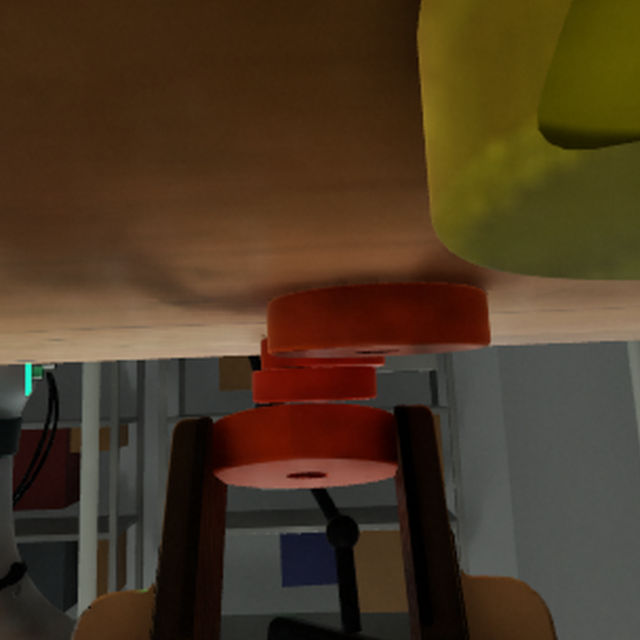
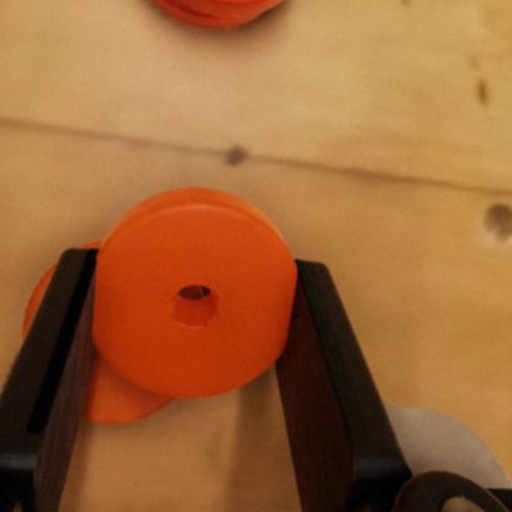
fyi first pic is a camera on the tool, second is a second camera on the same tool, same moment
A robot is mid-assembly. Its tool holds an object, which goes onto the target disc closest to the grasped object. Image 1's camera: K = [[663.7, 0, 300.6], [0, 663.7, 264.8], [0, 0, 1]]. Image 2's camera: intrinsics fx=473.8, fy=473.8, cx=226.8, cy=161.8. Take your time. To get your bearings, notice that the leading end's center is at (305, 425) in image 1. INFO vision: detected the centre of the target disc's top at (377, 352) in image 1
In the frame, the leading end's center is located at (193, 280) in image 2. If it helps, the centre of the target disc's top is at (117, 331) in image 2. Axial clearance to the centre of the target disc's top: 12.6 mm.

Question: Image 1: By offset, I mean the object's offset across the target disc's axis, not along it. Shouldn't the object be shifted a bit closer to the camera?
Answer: Yes
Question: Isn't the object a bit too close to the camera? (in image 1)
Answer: No
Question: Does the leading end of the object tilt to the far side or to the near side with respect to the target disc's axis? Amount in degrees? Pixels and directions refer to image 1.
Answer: 15° to the far side
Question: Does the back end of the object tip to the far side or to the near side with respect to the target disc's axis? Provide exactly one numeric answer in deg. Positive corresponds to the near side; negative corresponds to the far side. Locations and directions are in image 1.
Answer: 15
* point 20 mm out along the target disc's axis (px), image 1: (384, 473)
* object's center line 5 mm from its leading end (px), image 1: (306, 452)
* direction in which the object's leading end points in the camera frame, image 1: [-0.03, -0.90, 0.44]
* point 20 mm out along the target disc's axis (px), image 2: (104, 371)
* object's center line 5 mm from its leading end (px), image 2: (194, 294)
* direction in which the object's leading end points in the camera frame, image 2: [-0.09, -0.23, 0.97]
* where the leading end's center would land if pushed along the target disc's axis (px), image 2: (190, 267)
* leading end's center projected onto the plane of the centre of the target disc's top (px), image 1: (303, 358)
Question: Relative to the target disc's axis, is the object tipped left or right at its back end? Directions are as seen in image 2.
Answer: left
